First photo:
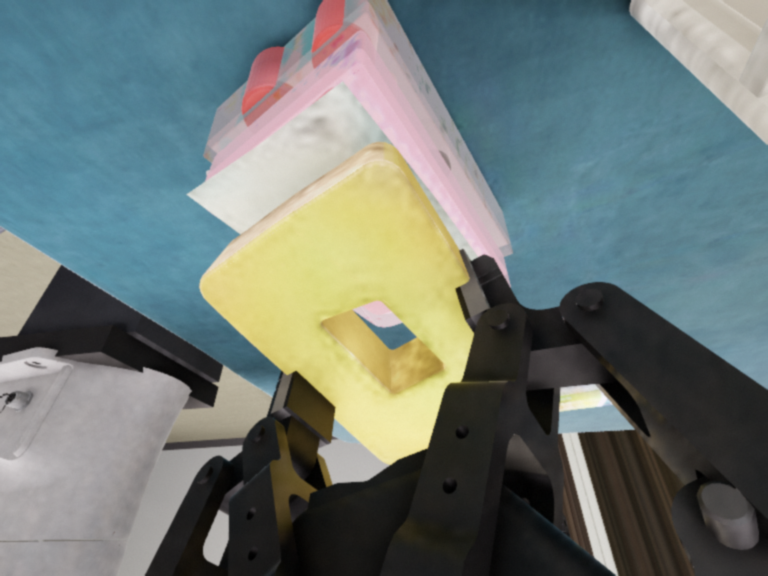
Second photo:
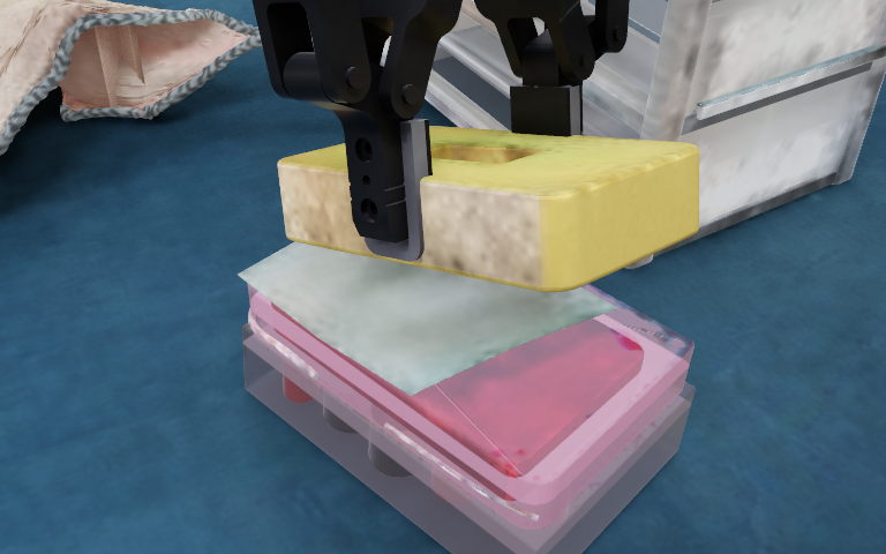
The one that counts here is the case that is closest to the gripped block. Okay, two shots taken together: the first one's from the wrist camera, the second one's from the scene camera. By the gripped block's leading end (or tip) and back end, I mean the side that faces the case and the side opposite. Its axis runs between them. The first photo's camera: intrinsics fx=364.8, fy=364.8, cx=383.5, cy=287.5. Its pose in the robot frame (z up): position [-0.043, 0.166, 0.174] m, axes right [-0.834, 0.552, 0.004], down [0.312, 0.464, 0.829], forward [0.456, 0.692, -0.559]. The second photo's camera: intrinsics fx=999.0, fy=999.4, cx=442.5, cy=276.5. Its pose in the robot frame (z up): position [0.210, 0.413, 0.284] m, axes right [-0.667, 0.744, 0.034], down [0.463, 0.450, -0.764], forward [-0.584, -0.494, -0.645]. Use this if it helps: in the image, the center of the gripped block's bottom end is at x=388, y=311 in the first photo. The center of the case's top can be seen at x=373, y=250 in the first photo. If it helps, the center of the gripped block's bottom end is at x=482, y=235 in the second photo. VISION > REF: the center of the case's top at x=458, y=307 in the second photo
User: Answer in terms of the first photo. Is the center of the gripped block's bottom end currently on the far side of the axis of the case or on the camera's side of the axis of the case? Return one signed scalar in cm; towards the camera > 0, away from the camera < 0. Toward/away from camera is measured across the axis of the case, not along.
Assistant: -0.14

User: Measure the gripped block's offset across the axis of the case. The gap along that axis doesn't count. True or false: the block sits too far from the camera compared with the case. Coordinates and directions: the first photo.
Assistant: True

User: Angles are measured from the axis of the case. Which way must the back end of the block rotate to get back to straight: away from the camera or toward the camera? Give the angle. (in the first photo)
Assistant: Away from the camera, 24°

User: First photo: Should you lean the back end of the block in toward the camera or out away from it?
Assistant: away

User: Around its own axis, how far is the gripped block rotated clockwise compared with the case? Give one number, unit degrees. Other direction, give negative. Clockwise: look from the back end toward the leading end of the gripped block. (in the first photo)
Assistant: 1

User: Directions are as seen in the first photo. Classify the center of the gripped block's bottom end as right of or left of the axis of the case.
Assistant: Right

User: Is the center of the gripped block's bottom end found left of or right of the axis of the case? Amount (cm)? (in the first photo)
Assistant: Right, 0.59 cm

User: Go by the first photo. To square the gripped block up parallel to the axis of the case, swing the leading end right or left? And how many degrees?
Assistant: 0 degrees

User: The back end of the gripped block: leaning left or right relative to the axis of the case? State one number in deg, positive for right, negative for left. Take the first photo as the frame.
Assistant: 0
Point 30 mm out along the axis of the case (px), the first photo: x=373, y=311
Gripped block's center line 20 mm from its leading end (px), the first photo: x=389, y=346
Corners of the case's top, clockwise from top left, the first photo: x=180, y=195, x=360, y=62, x=512, y=290, x=379, y=331
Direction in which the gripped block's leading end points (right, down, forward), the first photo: [0.00, -0.53, 0.85]
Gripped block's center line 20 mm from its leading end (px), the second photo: x=478, y=168
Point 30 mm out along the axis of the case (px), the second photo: x=462, y=232
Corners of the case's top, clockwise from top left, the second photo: x=229, y=276, x=400, y=176, x=698, y=341, x=540, y=494
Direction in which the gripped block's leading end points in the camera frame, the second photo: [0.07, 0.95, 0.29]
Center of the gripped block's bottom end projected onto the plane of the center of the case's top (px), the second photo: x=477, y=308
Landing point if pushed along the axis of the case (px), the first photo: x=387, y=252
